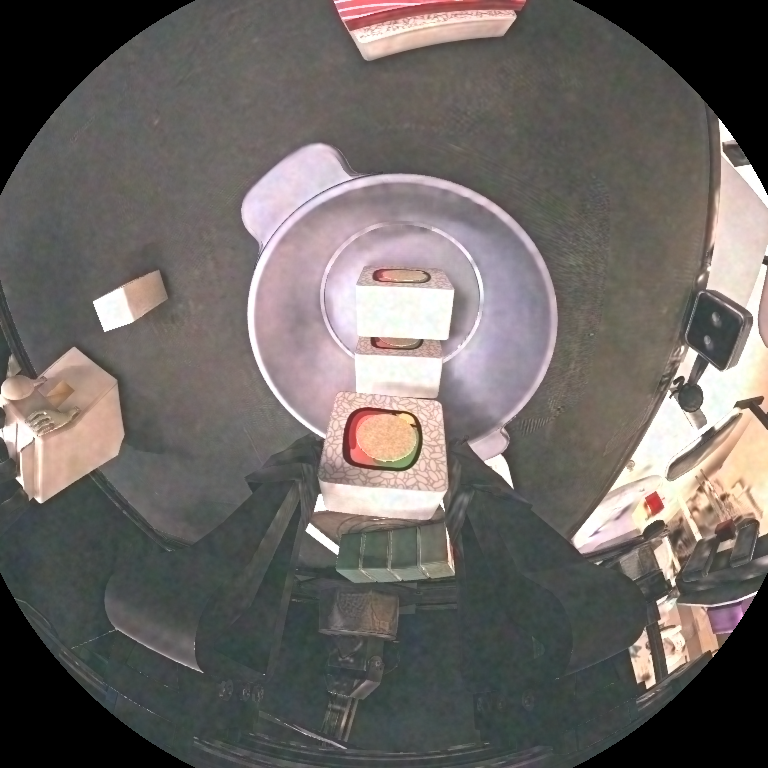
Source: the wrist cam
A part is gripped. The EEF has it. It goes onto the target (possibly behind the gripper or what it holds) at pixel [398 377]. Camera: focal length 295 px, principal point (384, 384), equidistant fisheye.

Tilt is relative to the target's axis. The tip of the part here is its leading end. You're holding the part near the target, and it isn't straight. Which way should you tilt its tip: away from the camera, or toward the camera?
away

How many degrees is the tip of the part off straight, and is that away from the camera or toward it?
7.0°, toward the camera

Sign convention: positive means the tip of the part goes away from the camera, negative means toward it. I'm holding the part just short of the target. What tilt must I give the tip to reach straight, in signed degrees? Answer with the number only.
7.0

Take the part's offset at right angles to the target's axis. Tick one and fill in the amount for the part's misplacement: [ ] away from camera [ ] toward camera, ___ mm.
Toward camera, 9 mm

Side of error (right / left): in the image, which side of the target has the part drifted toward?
Left
